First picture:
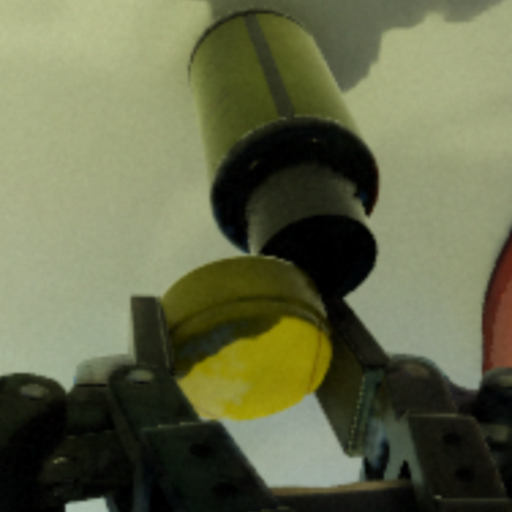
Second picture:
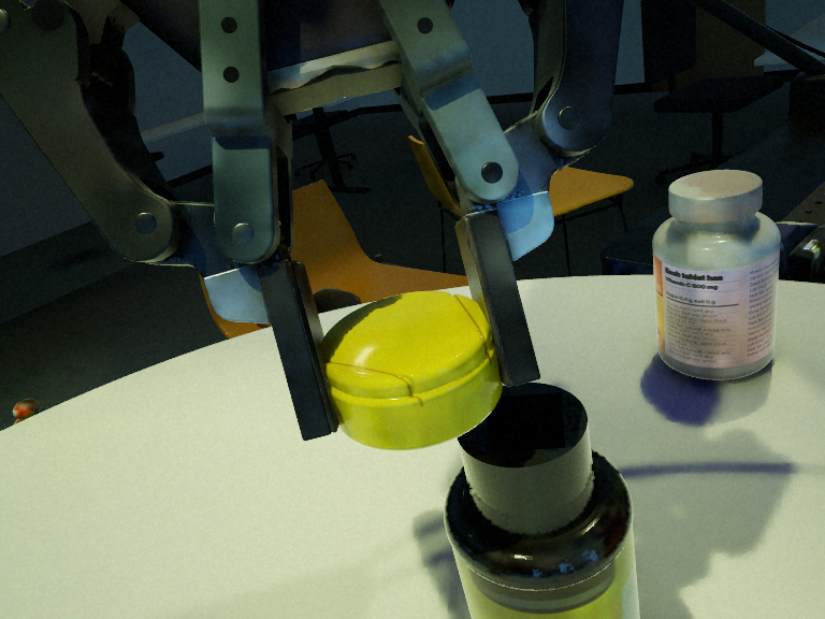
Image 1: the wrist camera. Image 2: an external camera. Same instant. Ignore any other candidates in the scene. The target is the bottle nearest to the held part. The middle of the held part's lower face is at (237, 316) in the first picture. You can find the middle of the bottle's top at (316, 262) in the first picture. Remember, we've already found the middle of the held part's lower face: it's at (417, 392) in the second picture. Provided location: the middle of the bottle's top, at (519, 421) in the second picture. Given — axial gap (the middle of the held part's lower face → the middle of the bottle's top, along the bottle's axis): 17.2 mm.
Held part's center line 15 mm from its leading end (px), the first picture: (246, 366)
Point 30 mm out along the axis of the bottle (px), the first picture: (342, 353)
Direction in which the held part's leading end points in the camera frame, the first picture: [0.01, -0.62, 0.78]
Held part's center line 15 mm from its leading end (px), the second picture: (404, 338)
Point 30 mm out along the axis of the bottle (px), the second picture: (501, 317)
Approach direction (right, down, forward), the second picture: [0.22, 0.86, 0.45]
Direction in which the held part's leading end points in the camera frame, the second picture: [0.20, 0.87, 0.46]
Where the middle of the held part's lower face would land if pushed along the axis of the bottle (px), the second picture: (432, 448)
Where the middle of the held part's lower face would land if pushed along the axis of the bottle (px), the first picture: (229, 266)

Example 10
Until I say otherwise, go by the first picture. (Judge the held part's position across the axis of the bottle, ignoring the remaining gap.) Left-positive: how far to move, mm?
-22.0 mm

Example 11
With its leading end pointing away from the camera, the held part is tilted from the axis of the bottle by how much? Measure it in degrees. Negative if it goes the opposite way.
-1
